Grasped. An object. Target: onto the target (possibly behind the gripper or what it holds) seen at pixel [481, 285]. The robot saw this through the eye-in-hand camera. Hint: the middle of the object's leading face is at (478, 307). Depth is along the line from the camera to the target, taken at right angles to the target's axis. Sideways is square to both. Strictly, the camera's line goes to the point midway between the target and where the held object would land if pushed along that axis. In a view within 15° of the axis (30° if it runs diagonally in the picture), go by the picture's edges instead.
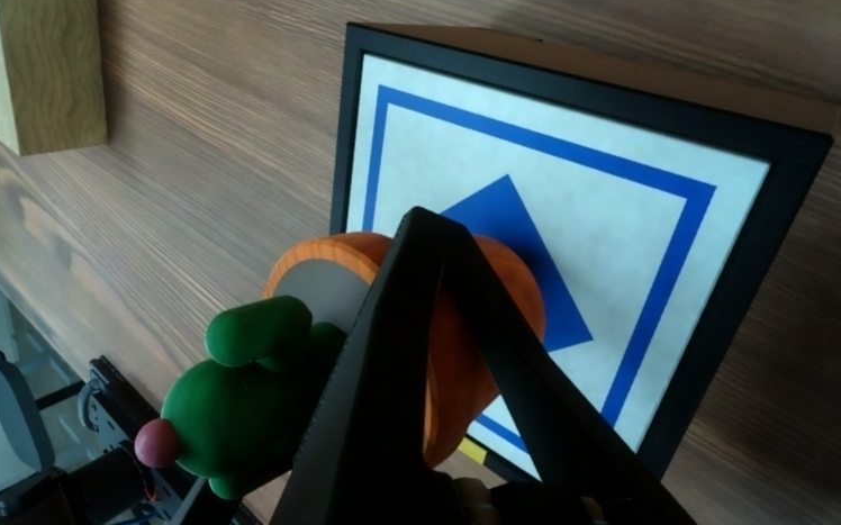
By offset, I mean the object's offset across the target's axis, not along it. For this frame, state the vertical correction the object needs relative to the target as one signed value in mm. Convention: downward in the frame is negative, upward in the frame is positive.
+5.2 mm
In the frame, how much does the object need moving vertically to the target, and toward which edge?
5.2 mm, toward the top edge
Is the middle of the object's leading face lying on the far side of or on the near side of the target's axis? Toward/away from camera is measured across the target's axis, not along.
near side
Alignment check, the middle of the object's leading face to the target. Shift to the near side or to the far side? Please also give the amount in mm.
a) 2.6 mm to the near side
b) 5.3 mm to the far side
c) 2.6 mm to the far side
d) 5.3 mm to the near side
b
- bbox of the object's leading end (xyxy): [421, 233, 547, 380]
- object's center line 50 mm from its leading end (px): (353, 361)
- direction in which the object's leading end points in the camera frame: [0.67, -0.17, 0.73]
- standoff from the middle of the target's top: 14.4 mm
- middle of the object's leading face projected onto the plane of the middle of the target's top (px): (502, 291)
